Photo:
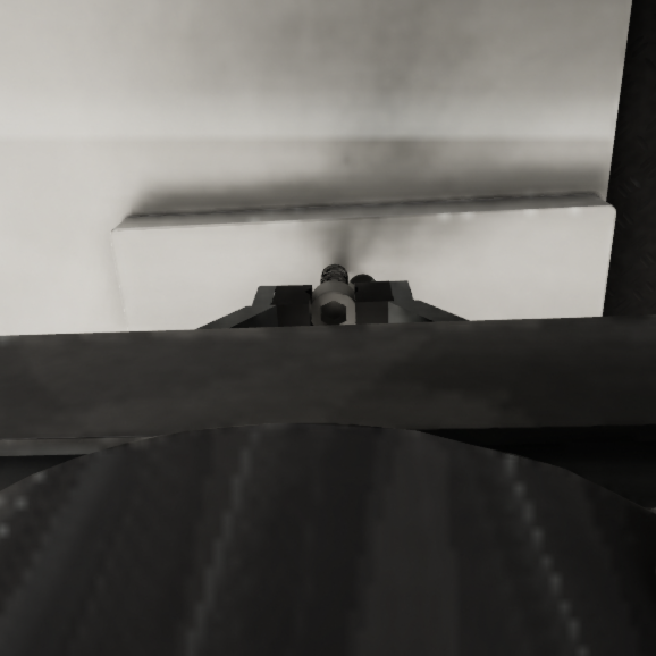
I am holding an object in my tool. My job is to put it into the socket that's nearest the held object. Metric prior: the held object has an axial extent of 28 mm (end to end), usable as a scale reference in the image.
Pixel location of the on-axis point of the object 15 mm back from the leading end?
(334, 294)
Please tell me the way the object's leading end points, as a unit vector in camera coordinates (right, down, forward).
[0.04, -0.39, 0.92]
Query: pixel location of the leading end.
(334, 276)
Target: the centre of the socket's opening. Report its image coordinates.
(362, 287)
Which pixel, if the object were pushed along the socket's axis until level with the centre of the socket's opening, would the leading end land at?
(334, 274)
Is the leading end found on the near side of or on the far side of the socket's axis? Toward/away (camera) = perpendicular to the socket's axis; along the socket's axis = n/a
near side
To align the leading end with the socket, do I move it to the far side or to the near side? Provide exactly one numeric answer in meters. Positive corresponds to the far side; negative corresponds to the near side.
0.0053
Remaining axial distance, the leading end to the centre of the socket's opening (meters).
0.0021 m
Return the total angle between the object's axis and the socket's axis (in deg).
1°
